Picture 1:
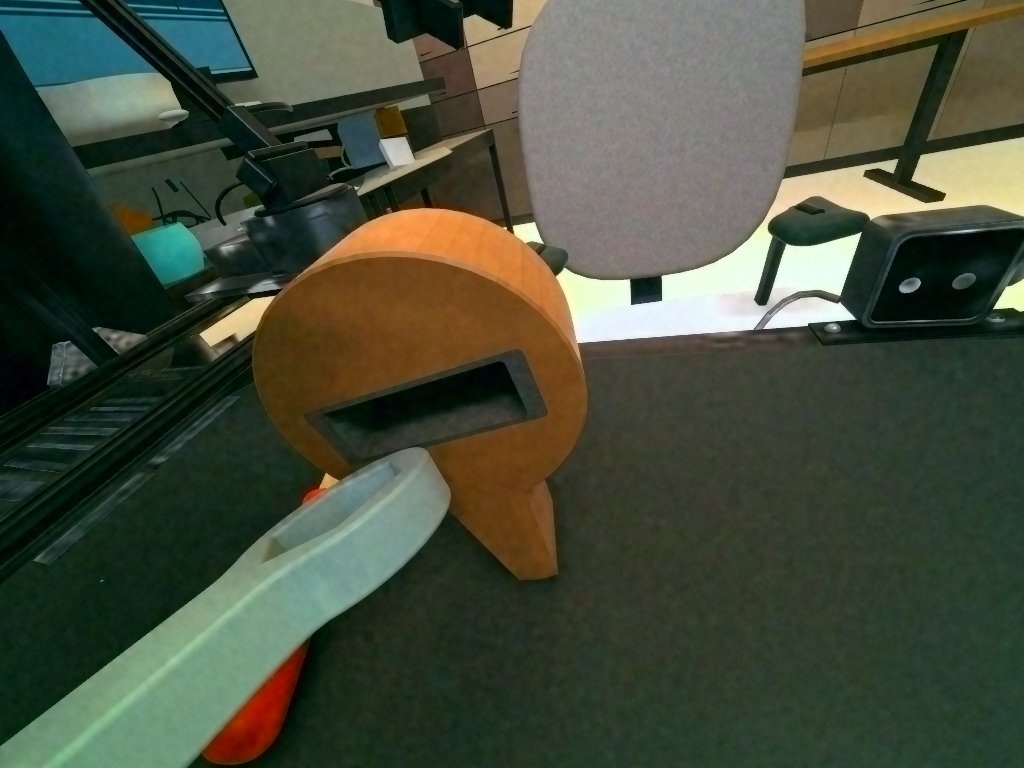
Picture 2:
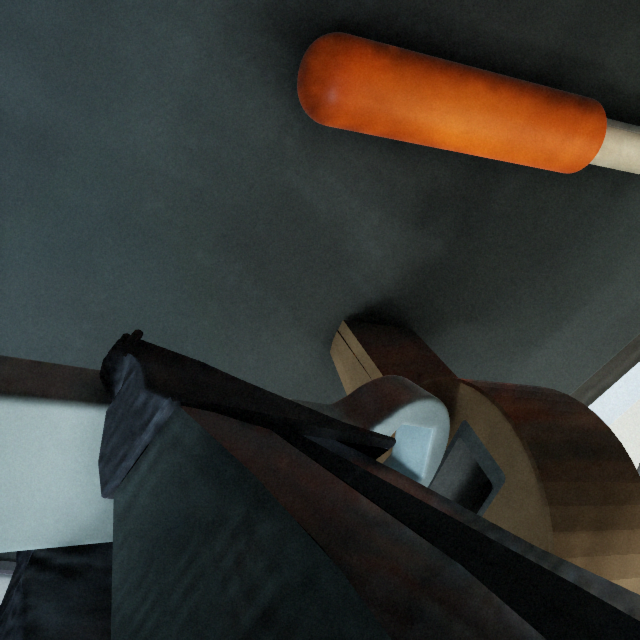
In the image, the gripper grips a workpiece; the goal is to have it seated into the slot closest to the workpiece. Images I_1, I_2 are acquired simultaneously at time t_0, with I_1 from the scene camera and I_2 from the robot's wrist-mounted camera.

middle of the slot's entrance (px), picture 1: (424, 415)
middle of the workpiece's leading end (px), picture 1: (414, 467)
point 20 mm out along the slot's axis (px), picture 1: (400, 494)
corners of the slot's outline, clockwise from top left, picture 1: (321, 414), (503, 359), (529, 415), (361, 458)
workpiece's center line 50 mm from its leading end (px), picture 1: (148, 705)
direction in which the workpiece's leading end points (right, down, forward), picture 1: [0.43, -0.39, 0.82]
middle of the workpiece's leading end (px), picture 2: (418, 463)
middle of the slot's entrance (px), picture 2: (436, 525)
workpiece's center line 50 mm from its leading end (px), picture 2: (279, 461)
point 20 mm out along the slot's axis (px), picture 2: (361, 527)
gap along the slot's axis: 3.1 mm
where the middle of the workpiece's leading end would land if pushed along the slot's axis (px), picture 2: (429, 463)
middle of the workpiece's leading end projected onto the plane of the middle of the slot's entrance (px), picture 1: (417, 457)
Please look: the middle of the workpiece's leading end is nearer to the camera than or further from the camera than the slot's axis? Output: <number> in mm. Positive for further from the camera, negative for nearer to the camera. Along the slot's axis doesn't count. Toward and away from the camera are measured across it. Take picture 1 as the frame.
+14.1
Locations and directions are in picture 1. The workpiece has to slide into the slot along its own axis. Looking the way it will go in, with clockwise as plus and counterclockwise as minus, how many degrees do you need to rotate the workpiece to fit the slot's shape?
+12.6°
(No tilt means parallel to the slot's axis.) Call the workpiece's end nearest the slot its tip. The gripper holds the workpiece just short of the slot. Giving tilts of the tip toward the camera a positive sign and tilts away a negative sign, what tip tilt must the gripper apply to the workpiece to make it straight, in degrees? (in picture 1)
+2.8°
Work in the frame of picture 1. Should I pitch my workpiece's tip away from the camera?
No.
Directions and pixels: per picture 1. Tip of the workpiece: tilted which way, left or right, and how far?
26.6° to the right
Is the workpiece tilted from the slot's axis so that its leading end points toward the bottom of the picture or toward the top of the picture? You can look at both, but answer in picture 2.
up
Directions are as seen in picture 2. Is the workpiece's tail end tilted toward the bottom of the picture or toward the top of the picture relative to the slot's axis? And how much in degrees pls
down, 1.9°
